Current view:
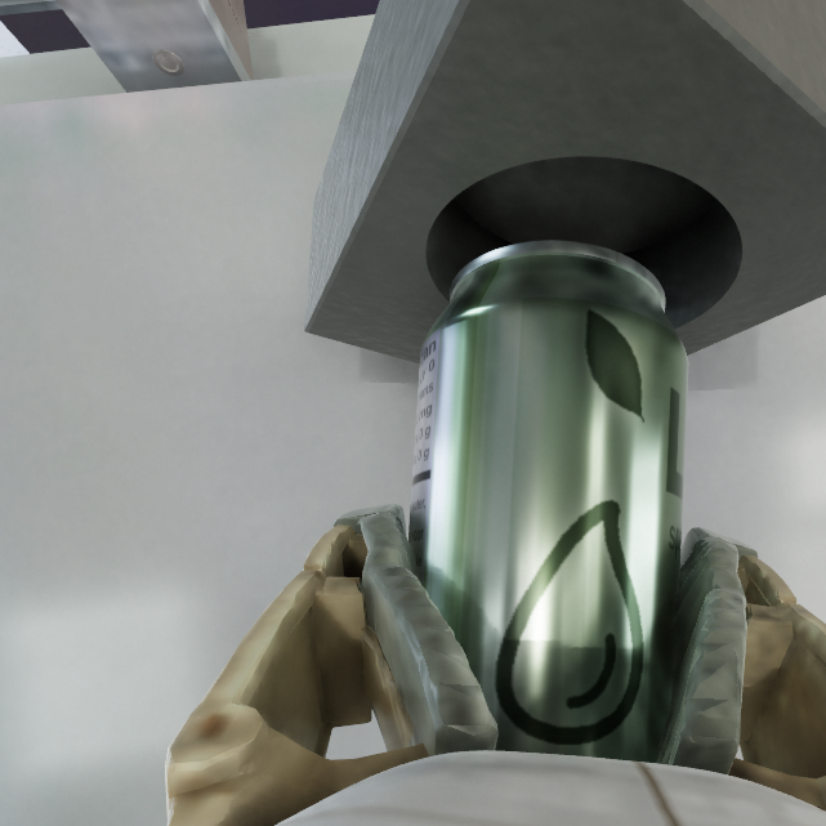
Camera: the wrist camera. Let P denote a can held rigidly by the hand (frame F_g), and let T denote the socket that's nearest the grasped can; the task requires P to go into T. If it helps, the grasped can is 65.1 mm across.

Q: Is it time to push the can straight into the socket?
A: Not yet. Move the can 5.3 mm right and 9.3 mm toward the camera. Then slide it straight in.
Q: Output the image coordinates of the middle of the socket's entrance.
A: [580, 278]
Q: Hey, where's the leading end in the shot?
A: [556, 307]
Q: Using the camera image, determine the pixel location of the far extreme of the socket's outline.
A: [574, 346]
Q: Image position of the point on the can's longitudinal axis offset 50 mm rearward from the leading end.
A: [546, 504]
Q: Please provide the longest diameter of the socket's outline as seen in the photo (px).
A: 315 px
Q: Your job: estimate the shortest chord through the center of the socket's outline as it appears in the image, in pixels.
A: 189 px
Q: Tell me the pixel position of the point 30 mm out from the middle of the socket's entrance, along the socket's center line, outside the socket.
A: [574, 403]
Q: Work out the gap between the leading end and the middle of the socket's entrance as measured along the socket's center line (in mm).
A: 2.1 mm
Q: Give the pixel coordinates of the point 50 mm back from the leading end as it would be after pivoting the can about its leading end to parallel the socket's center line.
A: [547, 504]
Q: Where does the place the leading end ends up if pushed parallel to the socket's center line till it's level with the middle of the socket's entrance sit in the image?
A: [557, 298]
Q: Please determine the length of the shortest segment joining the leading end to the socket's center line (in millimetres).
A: 10.7 mm
